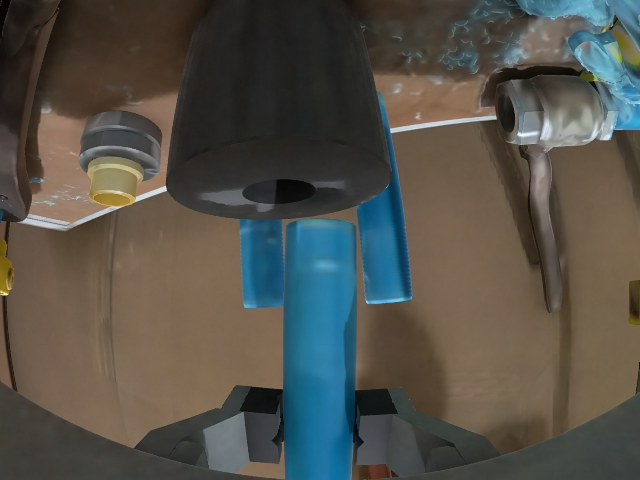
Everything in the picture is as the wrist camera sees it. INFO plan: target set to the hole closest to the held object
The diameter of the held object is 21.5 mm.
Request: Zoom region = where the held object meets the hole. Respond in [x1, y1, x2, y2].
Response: [180, 110, 550, 480]
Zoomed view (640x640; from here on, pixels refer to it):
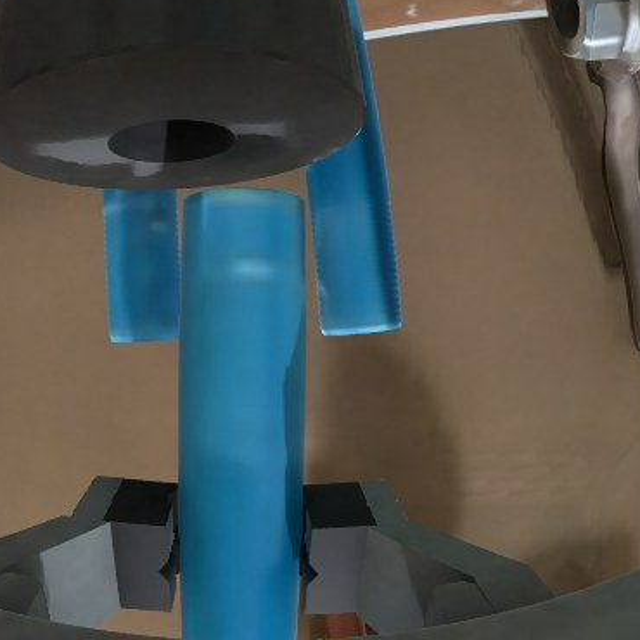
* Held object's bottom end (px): (243, 202)
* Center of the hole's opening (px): (171, 143)
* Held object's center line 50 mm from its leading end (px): (240, 486)
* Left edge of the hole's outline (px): (108, 148)
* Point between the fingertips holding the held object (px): (240, 513)
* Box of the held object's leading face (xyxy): [182, 186, 305, 214]
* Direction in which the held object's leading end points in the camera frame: [0.01, -0.98, 0.19]
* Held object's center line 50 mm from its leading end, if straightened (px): (265, 484)
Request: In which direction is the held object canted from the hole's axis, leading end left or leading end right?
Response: Right
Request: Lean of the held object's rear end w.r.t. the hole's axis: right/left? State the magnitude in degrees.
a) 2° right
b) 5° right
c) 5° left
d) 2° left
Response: c
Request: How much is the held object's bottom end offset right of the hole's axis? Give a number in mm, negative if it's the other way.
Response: +12
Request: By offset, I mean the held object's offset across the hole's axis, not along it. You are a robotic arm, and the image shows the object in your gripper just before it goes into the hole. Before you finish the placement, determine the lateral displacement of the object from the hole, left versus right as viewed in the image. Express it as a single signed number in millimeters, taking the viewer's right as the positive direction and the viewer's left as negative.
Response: +12 mm
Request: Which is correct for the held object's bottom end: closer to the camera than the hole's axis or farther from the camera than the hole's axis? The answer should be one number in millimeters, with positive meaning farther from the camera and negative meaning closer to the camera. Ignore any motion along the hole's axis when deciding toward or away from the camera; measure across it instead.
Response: +3
